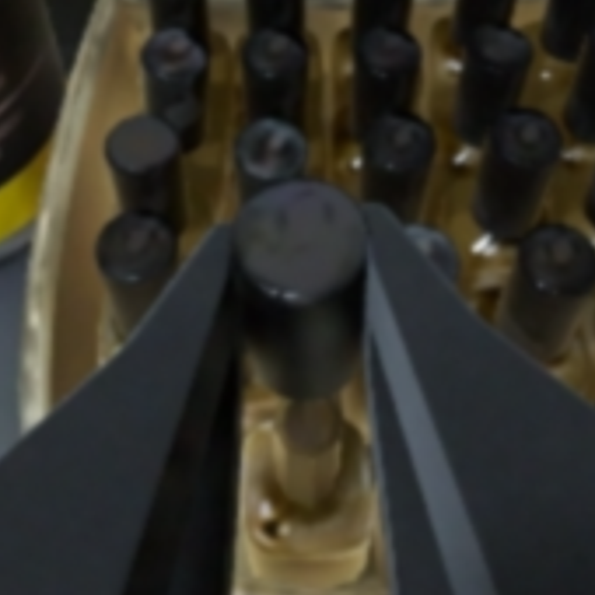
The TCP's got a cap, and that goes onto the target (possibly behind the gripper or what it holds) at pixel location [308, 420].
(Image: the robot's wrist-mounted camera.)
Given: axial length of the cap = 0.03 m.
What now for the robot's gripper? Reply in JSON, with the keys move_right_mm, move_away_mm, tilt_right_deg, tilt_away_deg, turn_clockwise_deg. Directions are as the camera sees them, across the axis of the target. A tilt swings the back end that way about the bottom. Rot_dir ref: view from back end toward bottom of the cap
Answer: {"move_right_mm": 0.5, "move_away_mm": 4.4, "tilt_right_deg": 2, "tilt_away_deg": 2, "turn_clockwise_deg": 0}
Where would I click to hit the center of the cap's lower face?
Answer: (306, 344)
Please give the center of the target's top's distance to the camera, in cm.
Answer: 16.7 cm
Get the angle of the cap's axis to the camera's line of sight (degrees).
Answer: 23 degrees
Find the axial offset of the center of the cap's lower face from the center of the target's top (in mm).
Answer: 39 mm
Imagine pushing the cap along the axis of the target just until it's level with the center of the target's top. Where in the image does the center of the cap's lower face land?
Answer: (304, 448)
